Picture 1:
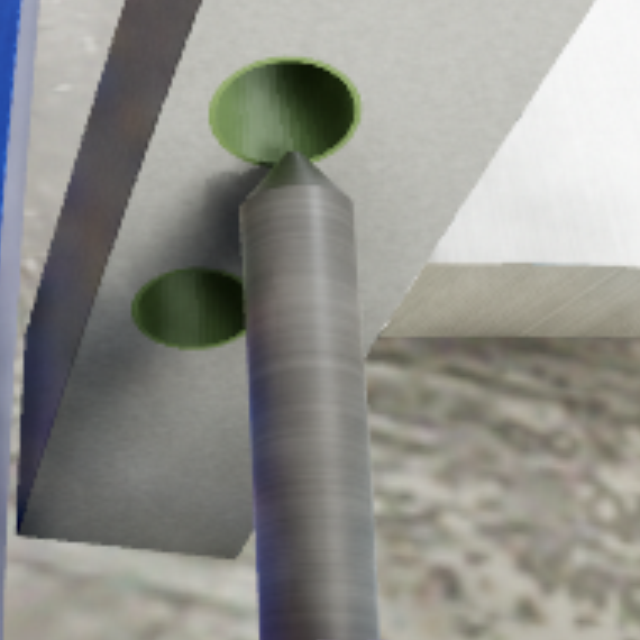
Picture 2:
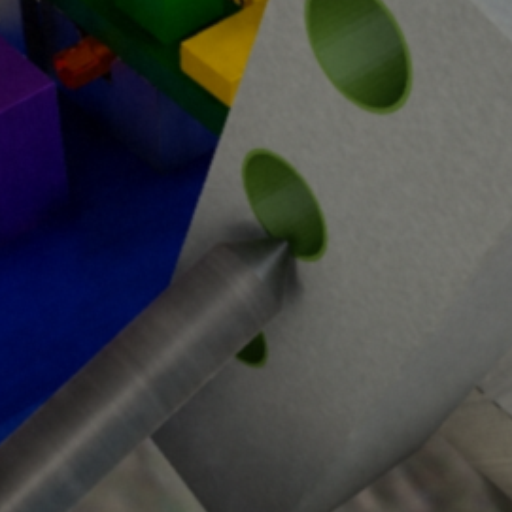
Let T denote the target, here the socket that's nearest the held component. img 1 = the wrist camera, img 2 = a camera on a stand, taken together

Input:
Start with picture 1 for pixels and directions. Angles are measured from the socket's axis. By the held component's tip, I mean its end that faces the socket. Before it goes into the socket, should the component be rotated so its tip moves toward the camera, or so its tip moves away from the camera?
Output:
It should be rotated so its tip moves away from the camera.
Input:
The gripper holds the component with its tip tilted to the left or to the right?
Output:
The tip is tilted to the right.
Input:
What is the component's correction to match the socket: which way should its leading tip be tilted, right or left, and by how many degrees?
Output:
Left, 2 degrees
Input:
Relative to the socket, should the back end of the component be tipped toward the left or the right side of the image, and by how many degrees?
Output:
Toward the right side, 2 degrees
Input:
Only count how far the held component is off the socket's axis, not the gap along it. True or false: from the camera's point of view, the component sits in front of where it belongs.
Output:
False
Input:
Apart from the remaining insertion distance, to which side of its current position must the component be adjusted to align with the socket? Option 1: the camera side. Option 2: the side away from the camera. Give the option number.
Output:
1
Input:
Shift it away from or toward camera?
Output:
Toward
